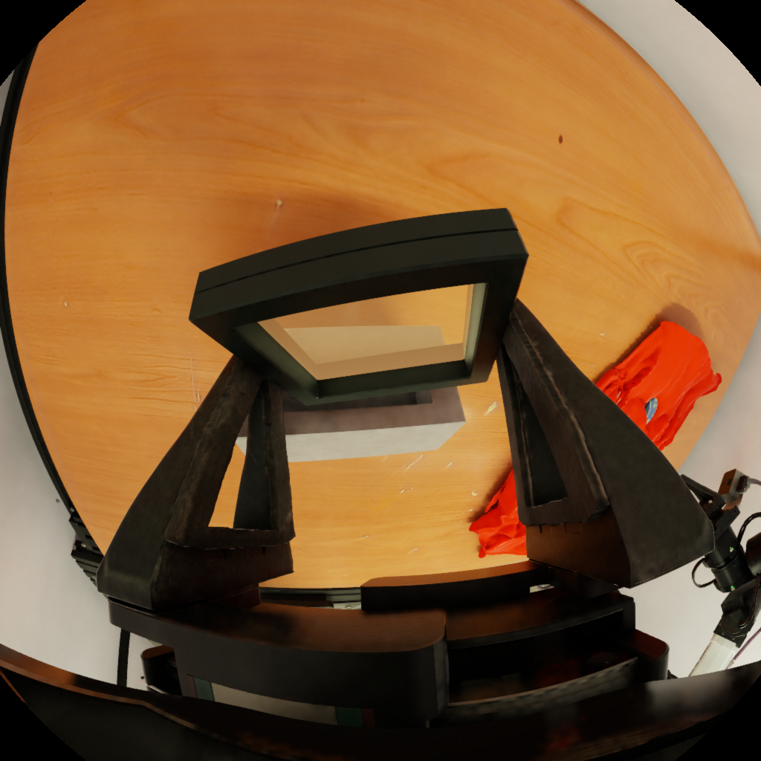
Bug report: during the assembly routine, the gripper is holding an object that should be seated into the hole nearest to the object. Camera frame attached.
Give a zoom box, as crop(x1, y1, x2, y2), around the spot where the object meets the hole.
crop(140, 80, 600, 540)
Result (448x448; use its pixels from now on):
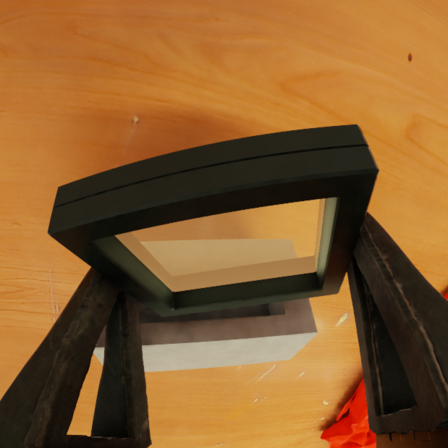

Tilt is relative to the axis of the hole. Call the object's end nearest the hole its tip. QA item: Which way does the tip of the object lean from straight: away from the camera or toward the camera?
The tip leans 14° away from the camera.

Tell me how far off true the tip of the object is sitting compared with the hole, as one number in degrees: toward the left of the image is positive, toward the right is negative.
-17°

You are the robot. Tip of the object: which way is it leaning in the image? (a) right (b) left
a

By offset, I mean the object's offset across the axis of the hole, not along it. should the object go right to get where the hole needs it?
no

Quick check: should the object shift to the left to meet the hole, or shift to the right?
It should shift to the left.

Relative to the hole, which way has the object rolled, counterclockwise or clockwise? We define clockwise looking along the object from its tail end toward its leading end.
Clockwise

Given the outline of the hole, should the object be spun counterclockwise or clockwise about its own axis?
Counterclockwise

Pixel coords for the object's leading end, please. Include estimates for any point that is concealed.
(246, 289)

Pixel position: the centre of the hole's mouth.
(203, 303)

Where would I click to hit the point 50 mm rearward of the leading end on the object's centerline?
(216, 221)

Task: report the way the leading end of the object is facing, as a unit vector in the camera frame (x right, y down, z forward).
[0.18, 0.33, 0.93]

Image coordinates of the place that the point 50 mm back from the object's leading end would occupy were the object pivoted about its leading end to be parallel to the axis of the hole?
(283, 196)
